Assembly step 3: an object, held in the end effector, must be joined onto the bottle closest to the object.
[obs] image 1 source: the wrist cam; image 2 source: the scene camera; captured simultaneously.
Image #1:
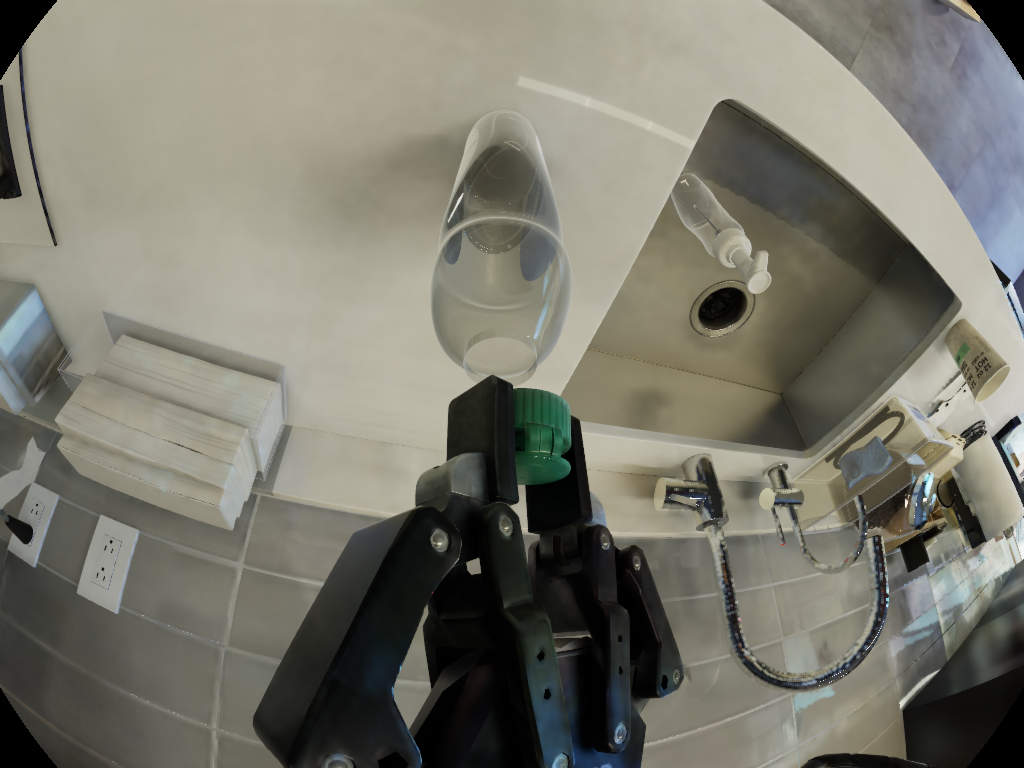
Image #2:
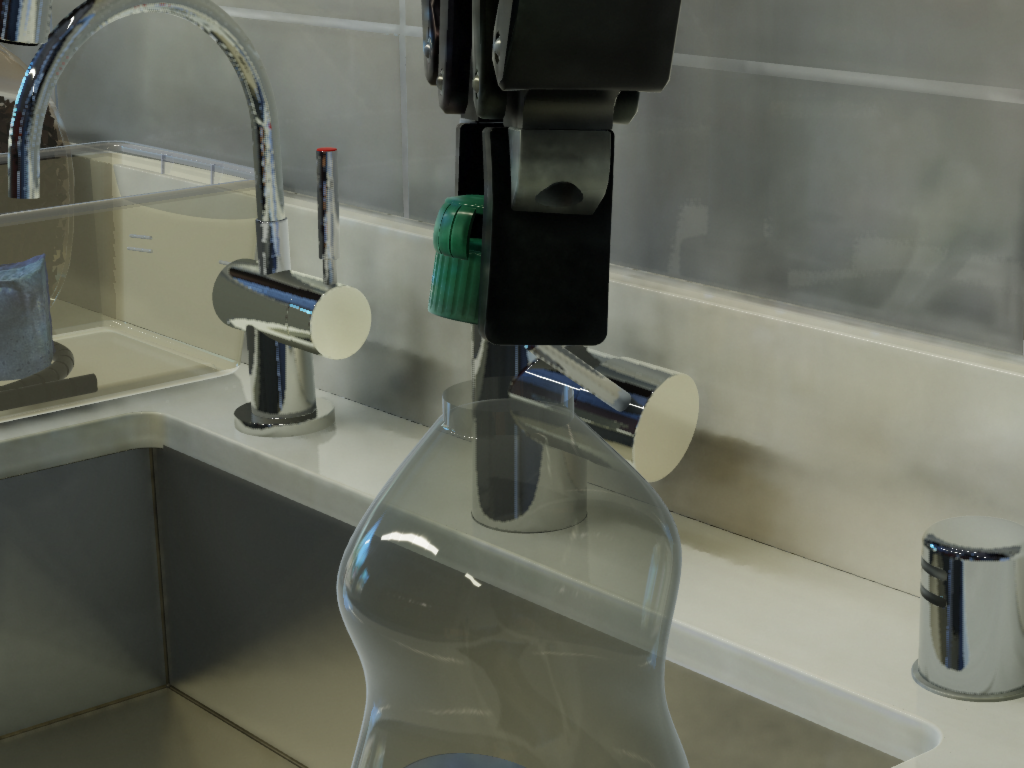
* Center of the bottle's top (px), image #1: x=500, y=355
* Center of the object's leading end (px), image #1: x=523, y=410
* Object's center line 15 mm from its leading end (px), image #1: x=522, y=454
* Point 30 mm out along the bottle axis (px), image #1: x=500, y=432
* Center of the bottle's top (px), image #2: x=508, y=416
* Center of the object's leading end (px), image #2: x=509, y=321
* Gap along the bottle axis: 14 mm
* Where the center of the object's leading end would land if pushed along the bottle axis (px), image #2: x=510, y=396
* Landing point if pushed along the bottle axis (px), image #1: x=521, y=377

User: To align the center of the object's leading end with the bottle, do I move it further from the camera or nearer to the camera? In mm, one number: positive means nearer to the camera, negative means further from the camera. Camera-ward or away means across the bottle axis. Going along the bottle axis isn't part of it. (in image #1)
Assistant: 11

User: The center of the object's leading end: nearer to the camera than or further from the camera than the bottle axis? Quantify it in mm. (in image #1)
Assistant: 11 mm further

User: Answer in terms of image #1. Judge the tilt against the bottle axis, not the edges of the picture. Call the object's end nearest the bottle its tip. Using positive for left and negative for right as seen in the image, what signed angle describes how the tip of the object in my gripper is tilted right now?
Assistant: -3°

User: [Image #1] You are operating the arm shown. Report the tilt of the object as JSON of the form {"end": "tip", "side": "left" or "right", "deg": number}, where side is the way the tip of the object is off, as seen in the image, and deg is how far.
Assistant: {"end": "tip", "side": "right", "deg": 3}

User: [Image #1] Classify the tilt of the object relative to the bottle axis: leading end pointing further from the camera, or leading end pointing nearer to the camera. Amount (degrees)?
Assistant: 11 degrees nearer

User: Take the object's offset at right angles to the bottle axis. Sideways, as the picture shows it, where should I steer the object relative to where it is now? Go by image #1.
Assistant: Further left

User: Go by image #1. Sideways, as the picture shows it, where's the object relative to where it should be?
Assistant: Too far right

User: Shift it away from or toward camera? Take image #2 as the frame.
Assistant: Toward

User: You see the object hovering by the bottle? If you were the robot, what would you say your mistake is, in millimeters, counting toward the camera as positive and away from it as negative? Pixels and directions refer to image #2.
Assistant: -13 mm
